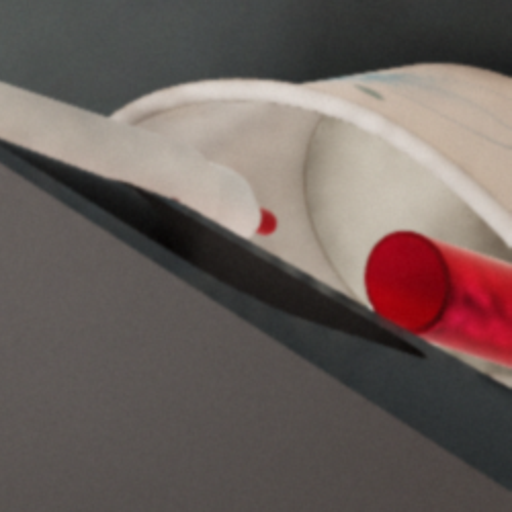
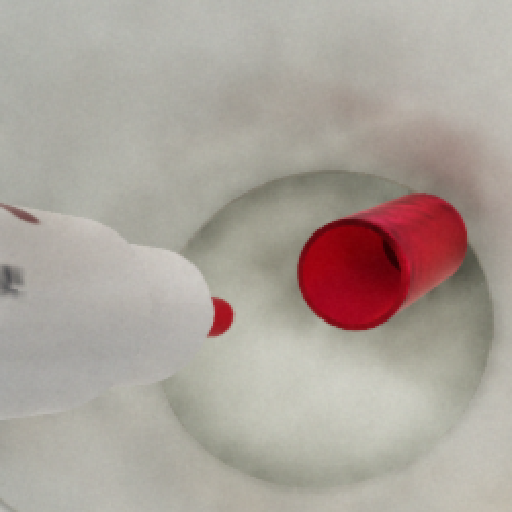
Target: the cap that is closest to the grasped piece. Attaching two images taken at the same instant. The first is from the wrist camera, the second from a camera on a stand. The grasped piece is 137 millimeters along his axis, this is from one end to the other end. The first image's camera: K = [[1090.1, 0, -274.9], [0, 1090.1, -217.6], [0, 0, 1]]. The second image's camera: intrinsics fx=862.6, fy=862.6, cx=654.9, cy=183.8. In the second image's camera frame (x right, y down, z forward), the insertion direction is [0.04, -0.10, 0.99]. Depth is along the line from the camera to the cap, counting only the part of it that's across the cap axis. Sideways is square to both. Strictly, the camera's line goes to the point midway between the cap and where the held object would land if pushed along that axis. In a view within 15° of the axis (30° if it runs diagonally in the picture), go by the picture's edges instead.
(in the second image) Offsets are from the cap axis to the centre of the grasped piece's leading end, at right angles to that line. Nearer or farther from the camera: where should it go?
nearer

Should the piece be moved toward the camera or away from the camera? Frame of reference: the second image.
toward the camera

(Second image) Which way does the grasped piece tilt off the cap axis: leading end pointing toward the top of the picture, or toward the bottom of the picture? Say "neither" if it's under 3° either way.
Down

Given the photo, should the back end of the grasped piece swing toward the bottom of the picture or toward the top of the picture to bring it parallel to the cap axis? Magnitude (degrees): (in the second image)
13° down

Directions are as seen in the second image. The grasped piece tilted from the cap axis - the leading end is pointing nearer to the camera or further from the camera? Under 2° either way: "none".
Further
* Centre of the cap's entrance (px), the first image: [405, 281]
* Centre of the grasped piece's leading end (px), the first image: [268, 223]
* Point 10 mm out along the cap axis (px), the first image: [356, 265]
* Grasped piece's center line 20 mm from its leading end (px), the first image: [189, 199]
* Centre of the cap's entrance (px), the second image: [352, 275]
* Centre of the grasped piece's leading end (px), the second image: [220, 317]
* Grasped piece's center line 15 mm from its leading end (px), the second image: [130, 314]
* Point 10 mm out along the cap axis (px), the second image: [320, 291]
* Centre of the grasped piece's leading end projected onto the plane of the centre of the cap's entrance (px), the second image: [338, 262]
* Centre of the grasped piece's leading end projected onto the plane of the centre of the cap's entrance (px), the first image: [416, 271]
